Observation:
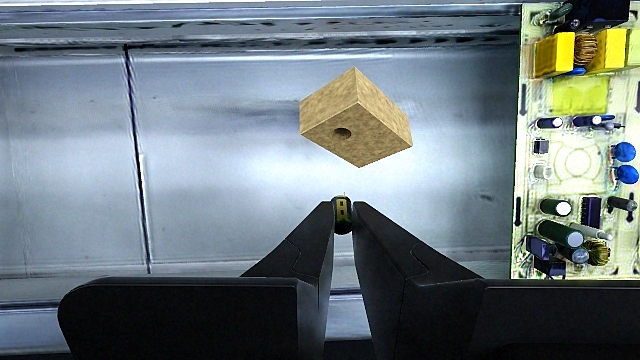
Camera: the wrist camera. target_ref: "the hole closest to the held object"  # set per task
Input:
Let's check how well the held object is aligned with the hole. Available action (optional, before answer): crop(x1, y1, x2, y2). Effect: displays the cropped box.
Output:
crop(240, 90, 400, 250)
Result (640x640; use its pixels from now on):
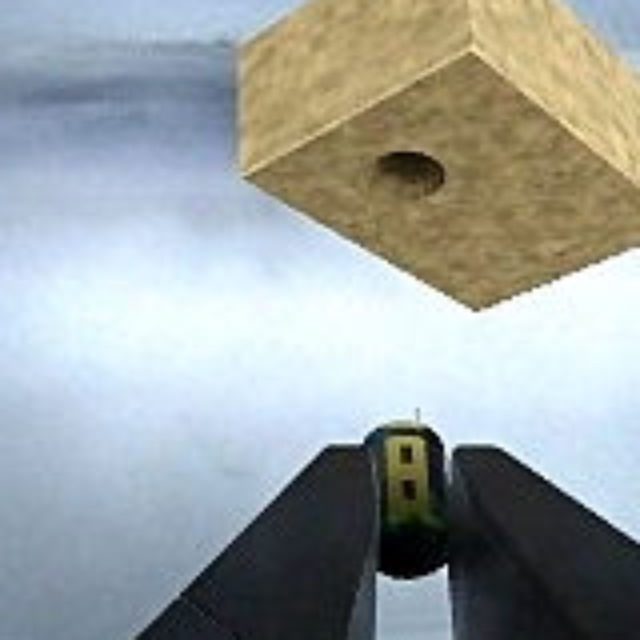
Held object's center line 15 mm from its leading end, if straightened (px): [409, 569]
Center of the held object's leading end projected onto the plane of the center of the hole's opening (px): [384, 165]
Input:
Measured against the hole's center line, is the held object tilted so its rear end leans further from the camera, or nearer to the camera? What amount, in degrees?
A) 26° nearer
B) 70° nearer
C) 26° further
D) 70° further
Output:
A
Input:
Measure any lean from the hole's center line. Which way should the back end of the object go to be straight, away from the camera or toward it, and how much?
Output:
Away from the camera, 26 degrees.
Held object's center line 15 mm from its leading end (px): [406, 531]
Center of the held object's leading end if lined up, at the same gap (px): [418, 432]
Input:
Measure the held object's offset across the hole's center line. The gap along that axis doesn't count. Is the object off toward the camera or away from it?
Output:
toward
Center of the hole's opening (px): [401, 177]
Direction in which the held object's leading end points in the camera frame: [0.01, -0.61, 0.79]
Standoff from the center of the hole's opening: 31 mm
